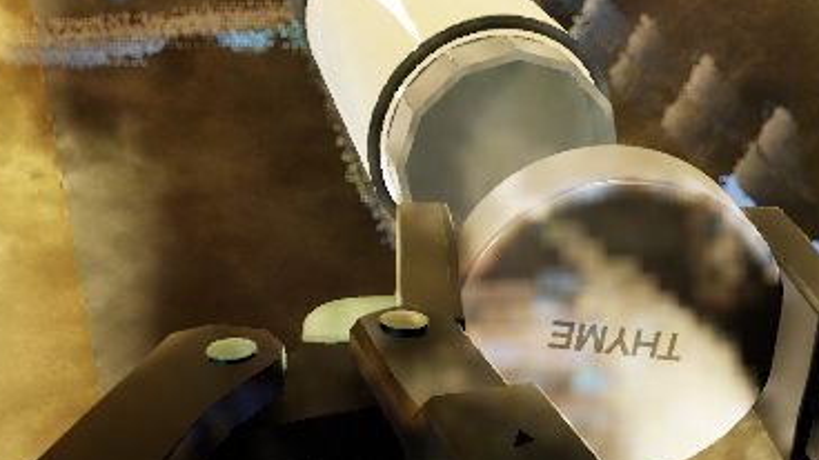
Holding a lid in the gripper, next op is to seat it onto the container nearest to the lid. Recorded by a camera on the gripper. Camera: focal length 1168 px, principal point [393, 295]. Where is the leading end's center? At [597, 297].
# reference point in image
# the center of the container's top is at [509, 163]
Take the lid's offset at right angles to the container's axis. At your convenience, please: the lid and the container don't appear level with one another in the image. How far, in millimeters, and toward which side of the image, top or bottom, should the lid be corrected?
Toward the top, 3.8 mm

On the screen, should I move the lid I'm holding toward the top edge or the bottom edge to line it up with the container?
top

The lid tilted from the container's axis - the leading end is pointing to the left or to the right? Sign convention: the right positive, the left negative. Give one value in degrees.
10

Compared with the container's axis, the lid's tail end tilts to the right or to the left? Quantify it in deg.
left, 10°

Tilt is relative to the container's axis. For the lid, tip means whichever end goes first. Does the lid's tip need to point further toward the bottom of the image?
No
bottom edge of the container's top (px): [503, 265]
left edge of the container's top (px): [396, 172]
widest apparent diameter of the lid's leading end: 323 px
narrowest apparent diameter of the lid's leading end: 281 px
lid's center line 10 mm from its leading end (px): [612, 330]
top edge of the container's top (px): [515, 51]
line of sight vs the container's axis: 28°
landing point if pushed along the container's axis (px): [516, 184]
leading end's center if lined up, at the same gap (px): [590, 273]
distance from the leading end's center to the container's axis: 4.1 mm
